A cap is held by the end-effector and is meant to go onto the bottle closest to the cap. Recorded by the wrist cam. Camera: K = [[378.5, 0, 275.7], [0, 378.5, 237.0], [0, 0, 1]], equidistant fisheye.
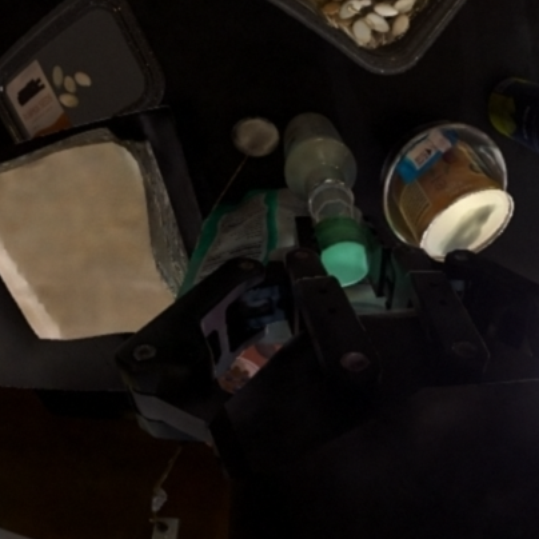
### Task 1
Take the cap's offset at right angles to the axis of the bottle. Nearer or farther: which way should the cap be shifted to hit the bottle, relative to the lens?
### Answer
Farther
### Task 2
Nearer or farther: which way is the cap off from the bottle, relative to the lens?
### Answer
Nearer
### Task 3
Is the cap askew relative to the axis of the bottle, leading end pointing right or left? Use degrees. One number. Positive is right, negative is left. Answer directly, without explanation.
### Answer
-0.2
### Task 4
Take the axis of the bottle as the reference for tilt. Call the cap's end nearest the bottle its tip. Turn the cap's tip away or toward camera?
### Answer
away
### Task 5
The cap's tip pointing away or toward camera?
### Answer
toward
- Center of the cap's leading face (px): (336, 238)
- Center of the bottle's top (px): (334, 217)
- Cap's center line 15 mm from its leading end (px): (341, 259)
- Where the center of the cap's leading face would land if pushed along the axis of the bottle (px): (329, 213)
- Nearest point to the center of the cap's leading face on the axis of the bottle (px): (342, 242)
